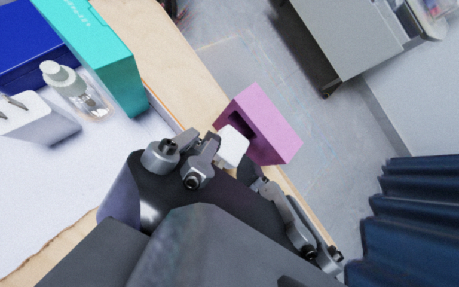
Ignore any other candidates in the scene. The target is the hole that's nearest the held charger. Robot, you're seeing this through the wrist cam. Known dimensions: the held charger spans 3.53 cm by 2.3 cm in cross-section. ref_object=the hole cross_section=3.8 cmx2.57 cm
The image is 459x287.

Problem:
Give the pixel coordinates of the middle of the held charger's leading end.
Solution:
(235, 134)
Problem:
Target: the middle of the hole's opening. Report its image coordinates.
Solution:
(241, 126)
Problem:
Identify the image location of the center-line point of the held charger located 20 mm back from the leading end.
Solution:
(227, 148)
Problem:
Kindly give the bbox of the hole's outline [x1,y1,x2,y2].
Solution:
[226, 109, 258, 142]
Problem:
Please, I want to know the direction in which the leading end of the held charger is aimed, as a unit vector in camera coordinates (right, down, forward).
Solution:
[0.43, -0.77, 0.47]
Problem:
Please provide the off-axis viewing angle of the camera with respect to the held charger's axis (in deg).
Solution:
58
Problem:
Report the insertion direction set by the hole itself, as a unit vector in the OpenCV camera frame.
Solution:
[0.67, -0.62, 0.40]
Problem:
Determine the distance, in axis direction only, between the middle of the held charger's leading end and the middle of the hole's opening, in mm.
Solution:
7.0
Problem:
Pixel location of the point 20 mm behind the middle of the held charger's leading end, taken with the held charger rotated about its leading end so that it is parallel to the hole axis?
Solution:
(223, 145)
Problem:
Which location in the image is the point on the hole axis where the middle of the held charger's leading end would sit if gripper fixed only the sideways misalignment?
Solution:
(237, 130)
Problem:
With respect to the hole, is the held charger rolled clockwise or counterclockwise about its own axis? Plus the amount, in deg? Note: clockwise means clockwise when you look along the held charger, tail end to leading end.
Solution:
5° clockwise
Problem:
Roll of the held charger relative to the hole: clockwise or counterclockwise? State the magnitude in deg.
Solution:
5° clockwise
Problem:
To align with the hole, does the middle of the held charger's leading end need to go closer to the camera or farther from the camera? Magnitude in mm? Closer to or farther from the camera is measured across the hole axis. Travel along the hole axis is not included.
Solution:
10.8 mm closer
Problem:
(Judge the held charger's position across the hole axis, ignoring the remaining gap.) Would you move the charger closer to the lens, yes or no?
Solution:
Yes
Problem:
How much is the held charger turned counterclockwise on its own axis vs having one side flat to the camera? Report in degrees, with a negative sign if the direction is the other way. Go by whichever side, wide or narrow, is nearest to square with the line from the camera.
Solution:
-20
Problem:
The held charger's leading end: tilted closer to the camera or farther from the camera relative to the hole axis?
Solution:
Farther
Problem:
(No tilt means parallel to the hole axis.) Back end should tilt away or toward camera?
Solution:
away
